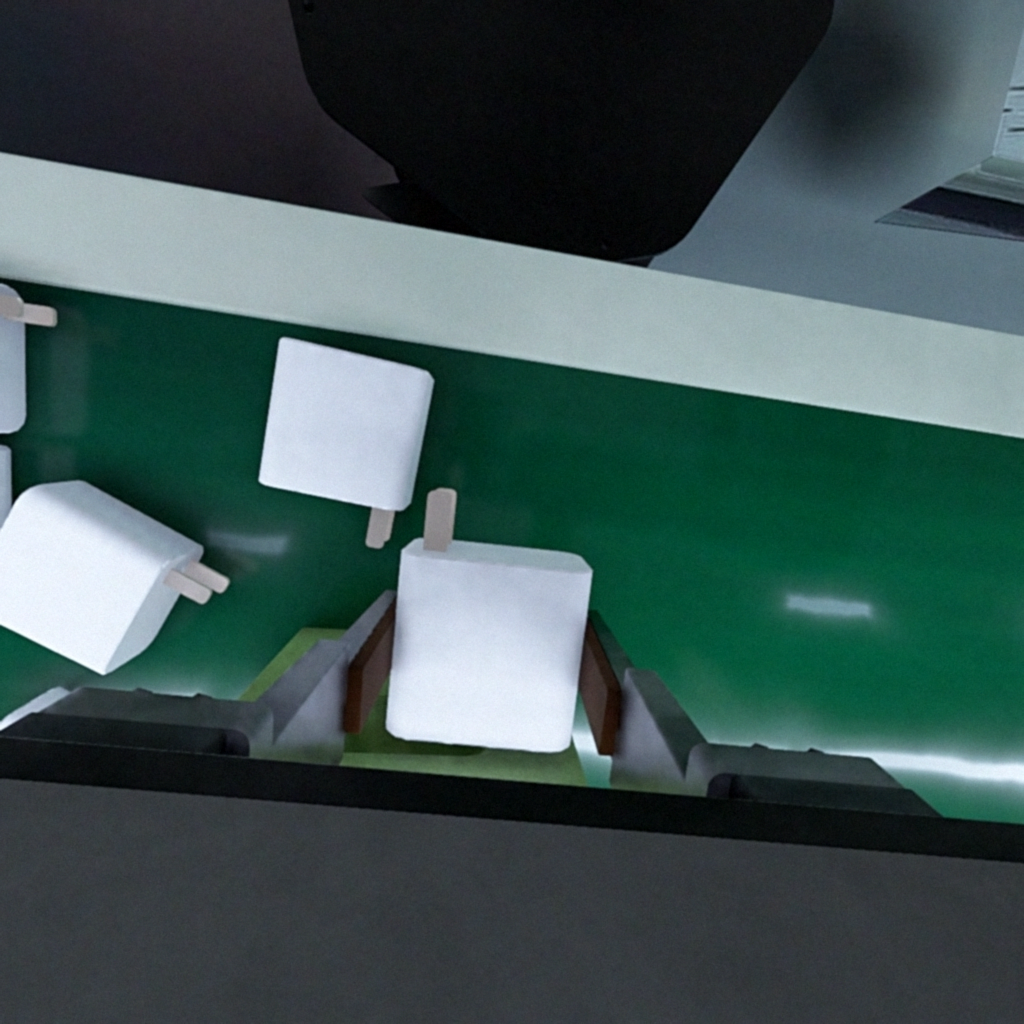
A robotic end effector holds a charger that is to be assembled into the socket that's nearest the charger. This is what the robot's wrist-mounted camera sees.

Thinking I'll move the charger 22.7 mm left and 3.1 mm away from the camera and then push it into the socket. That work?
No. Tilt the charger's tail end 2.7° toward the camera, pivoting on its leading end. Turn it 3.1° counterclockwise, as seen from its tail end. Then make that move, and push it straight in.
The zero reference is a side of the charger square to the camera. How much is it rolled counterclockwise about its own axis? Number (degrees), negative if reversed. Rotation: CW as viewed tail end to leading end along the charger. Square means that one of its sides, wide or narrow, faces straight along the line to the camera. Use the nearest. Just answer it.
0.7
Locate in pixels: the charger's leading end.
(479,720)
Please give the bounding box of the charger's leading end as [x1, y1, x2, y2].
[387, 691, 569, 754]
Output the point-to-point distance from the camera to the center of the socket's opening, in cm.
15.8 cm
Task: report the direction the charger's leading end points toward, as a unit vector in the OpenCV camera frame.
[-0.11, 0.99, 0.09]
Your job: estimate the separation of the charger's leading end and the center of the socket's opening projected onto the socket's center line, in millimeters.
3.0 mm
